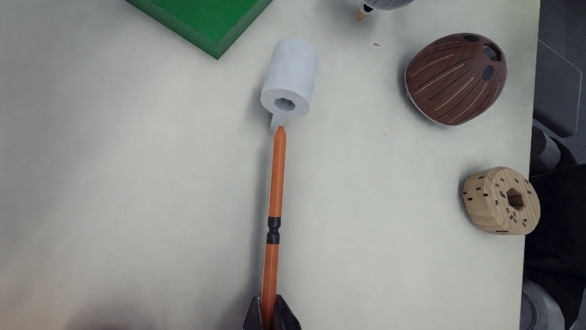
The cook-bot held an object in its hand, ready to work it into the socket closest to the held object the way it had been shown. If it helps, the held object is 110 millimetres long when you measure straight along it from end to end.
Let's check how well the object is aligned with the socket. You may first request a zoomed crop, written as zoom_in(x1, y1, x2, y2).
zoom_in(220, 90, 330, 200)
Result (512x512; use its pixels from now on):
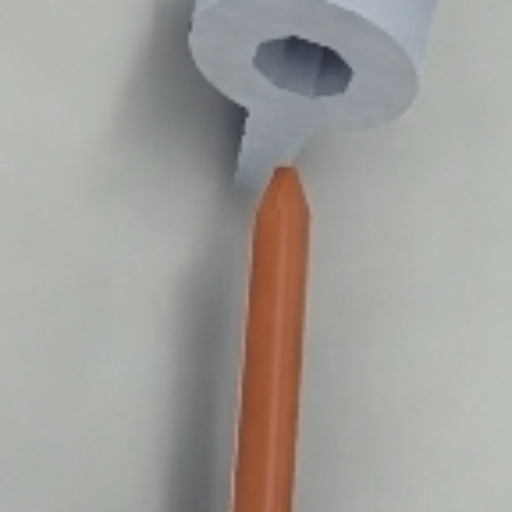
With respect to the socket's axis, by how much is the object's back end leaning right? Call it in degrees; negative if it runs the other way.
9
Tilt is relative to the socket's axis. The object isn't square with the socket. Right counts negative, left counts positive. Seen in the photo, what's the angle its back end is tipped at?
-9°
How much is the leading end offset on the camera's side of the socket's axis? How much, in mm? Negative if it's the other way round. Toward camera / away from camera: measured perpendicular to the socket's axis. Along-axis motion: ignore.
-6
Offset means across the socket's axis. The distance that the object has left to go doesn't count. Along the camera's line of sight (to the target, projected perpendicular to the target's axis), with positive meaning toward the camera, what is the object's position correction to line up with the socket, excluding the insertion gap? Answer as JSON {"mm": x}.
{"mm": 6}
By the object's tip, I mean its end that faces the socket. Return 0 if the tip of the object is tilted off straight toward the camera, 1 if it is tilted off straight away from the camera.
0
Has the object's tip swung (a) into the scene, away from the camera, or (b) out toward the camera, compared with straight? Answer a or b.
b
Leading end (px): (285, 169)
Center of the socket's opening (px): (303, 68)
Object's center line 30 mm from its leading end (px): (267, 421)
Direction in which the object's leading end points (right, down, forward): [0.06, -0.98, 0.20]
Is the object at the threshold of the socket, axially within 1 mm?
No
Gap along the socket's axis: 10 mm
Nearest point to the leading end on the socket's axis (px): (285, 142)
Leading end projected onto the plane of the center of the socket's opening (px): (303, 98)
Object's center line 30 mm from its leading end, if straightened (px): (227, 409)
